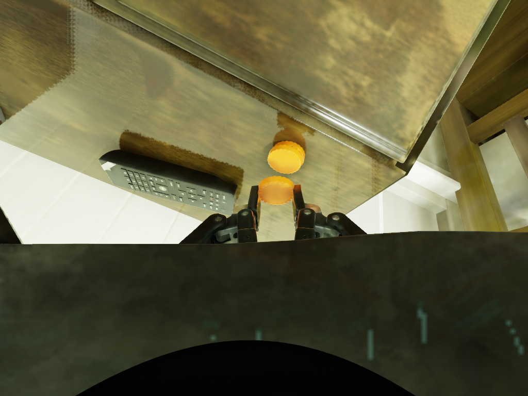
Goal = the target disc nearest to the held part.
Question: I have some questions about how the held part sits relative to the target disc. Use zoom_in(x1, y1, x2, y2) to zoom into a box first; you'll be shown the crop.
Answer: zoom_in(220, 110, 320, 210)
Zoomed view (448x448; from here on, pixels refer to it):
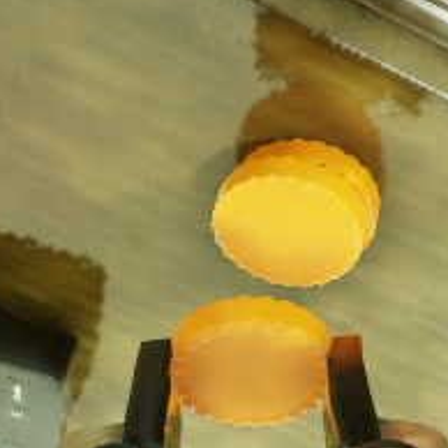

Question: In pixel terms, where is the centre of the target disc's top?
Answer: (285, 235)

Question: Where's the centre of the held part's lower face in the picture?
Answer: (251, 350)

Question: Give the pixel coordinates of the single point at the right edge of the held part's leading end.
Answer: (331, 359)

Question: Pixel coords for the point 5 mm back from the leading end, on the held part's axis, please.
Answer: (251, 370)

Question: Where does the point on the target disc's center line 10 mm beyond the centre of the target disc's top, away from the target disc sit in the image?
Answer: (276, 270)

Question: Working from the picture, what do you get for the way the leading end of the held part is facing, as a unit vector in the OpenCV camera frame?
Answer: [0.03, -0.79, 0.61]

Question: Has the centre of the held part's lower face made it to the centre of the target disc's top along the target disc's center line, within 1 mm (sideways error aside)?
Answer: no

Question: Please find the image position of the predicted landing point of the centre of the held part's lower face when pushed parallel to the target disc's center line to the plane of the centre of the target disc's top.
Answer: (282, 238)

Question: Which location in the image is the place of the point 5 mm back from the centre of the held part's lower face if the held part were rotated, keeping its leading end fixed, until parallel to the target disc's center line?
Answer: (245, 370)

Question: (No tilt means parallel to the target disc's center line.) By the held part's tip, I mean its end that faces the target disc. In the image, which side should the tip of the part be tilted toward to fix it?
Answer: Right

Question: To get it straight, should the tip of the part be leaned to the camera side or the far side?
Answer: Lean it 4° to the camera side.
